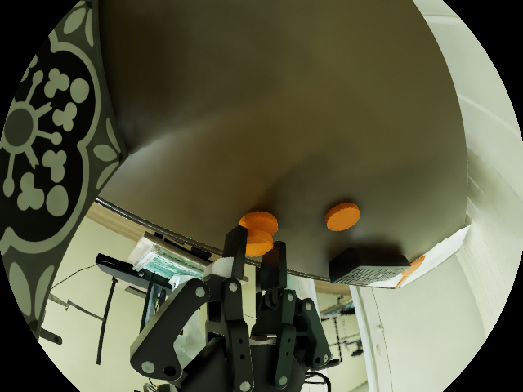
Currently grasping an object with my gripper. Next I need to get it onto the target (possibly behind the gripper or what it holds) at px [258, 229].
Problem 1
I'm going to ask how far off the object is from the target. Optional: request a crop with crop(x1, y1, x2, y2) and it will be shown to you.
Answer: crop(200, 180, 300, 280)
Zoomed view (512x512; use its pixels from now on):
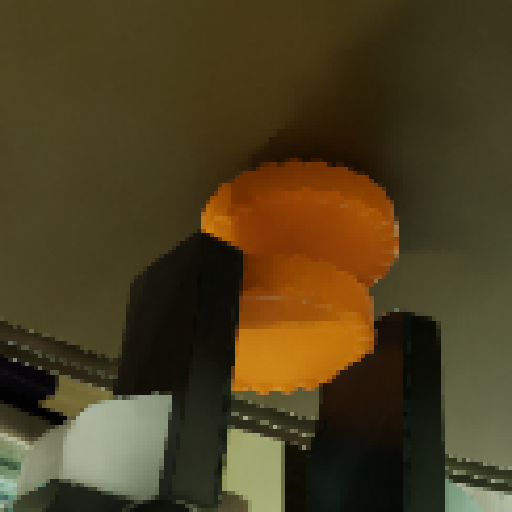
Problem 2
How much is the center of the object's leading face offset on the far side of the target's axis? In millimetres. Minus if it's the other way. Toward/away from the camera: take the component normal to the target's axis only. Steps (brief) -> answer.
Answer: Leading end at x=267, y=309, target at x=300, y=254
Gap along the axis ≈ 11.9 mm
Pushed straight on, it lands at x=266, y=247
Its miss has a component of 6.9 px toward the camera
Scale that way ≈ 3.63 px/mm
Offset = 6.9 / 3.63 = 1.9 mm
So: -1.9
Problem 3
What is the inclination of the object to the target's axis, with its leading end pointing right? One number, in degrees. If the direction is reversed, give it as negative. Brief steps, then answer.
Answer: Leading end at x=267, y=309
10 mm back along its center line: x=267, y=366
If it were straight, that would be at x=267, y=365
The difference has a component of 0.6 px left
At about 6.83 px/mm, that's 0.6 / 6.83 = 0.1 mm
Its back end leans asin(0.1 / 10) = 1° that way, so its leading end points right
So: 1
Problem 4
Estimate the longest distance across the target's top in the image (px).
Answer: 197
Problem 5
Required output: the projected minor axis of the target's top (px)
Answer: 115
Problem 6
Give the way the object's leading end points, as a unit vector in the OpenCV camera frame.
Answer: [-0.03, -0.70, 0.71]
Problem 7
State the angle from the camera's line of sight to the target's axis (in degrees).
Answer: 54
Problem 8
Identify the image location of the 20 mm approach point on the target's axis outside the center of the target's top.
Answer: x=304, y=360
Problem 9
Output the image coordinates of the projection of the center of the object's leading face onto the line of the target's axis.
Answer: x=302, y=315
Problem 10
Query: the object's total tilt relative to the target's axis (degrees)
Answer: 1
